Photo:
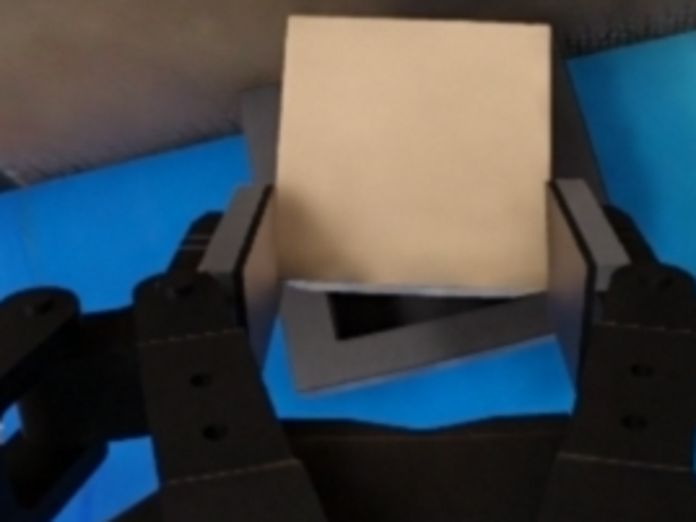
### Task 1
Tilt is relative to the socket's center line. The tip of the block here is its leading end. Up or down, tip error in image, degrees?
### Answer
Up 6.7°
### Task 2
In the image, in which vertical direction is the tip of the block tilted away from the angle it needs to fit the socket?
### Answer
Up
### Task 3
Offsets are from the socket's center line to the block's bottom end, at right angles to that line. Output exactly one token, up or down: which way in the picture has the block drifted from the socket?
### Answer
up
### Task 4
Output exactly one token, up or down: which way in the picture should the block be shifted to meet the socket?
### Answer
down
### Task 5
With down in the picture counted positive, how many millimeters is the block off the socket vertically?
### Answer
-3.6 mm
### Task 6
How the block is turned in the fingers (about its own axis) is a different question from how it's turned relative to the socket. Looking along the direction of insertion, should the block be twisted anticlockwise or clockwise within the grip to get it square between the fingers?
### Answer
anticlockwise
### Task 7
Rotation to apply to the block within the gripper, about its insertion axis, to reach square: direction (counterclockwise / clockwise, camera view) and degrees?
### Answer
counterclockwise, 3.1°
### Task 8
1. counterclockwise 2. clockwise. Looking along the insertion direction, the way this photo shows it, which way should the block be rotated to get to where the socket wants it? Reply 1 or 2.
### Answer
1
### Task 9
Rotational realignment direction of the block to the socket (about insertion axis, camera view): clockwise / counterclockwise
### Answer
counterclockwise
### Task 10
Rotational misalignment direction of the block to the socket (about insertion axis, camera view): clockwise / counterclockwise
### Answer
clockwise
